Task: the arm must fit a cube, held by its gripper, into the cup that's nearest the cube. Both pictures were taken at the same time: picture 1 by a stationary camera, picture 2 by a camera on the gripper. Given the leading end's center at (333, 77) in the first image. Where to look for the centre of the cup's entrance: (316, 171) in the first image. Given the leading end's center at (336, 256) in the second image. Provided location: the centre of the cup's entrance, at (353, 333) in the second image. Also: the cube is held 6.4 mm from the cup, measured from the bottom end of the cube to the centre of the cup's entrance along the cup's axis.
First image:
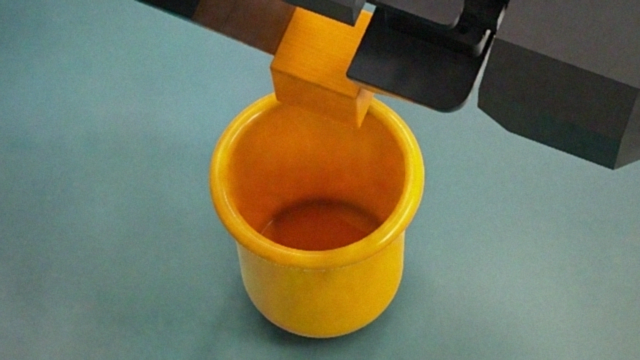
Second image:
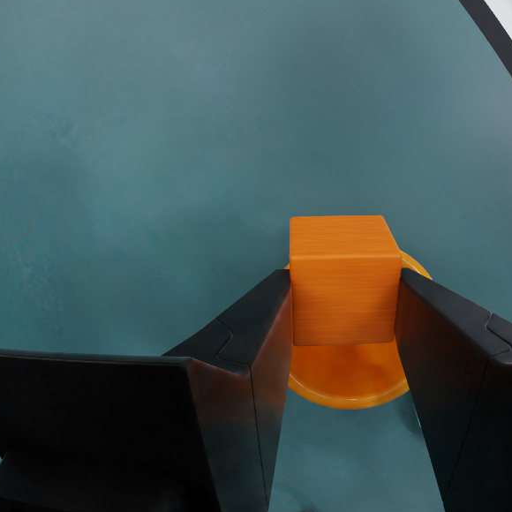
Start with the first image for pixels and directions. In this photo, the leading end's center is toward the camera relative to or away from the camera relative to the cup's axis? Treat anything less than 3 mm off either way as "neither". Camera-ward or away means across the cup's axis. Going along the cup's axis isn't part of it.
away
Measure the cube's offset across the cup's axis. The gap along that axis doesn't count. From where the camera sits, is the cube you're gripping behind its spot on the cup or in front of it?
Behind
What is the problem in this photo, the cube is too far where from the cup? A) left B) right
B
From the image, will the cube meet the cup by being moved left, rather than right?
Yes
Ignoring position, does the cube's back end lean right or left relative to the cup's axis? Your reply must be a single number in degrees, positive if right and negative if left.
-2
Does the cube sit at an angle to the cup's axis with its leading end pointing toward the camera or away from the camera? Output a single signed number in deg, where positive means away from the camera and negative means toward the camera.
12
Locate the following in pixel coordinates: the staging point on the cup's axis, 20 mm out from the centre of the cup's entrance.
(313, 132)
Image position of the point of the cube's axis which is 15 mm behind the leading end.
(331, 57)
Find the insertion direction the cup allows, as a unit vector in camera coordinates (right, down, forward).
[0.03, 0.51, 0.86]
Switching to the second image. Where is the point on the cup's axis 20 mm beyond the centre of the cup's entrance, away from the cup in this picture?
(357, 363)
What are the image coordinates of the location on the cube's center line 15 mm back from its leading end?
(341, 282)
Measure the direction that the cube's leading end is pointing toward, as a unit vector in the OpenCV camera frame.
[-0.04, -0.48, 0.88]
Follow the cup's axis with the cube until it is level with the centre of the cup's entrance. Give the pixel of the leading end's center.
(335, 251)
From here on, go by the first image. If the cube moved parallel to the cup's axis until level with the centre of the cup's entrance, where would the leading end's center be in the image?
(334, 89)
